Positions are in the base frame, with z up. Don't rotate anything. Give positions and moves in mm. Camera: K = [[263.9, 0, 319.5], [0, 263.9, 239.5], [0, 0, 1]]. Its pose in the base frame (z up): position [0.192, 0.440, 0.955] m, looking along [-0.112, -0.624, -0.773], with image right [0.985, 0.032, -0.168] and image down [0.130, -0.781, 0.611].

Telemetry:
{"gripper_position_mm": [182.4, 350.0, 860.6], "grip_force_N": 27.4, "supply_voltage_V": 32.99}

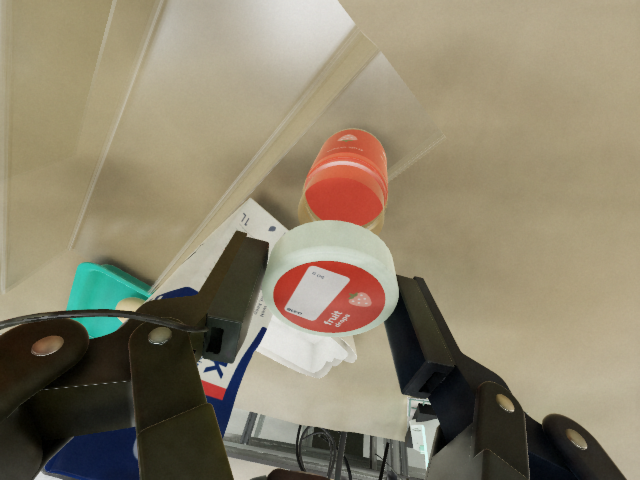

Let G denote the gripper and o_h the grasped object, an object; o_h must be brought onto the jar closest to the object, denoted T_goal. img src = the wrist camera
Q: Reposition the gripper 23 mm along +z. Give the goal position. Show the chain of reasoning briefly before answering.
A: Now at [182.4, 350.0, 860.6]
Move by [0.0, 0.0, 23.0]
x: 182.4 + 0.0 = 182.4
y: 350.0 + 0.0 = 350.0
z: 860.6 + 23.0 = 883.6
Answer: [182.4, 350.0, 883.6]
